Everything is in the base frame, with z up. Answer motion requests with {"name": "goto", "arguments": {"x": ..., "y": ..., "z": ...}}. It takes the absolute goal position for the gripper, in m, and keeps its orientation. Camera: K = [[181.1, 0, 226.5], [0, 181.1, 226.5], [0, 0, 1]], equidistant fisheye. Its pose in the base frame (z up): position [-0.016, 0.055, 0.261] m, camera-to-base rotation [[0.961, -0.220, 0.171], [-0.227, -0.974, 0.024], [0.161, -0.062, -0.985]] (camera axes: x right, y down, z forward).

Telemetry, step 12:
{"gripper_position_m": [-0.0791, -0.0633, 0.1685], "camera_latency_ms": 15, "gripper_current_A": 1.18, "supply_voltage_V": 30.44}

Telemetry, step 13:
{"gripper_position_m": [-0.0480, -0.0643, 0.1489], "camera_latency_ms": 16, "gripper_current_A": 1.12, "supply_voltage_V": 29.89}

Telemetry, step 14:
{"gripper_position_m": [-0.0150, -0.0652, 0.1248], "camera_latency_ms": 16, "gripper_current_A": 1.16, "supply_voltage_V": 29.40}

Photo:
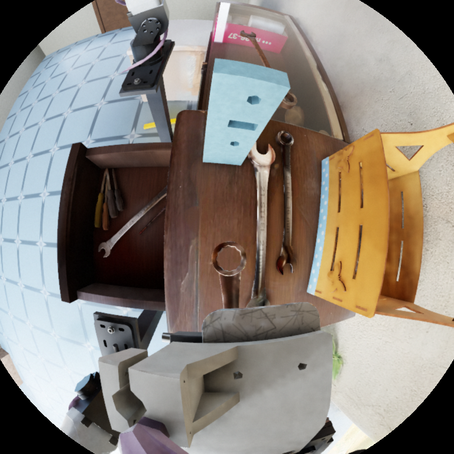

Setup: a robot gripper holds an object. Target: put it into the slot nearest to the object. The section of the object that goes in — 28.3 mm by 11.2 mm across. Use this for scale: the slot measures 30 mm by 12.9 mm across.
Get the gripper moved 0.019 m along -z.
{"name": "goto", "arguments": {"x": -0.0150, "y": -0.0652, "z": 0.1058}}
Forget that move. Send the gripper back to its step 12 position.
{"name": "goto", "arguments": {"x": -0.0791, "y": -0.0633, "z": 0.1685}}
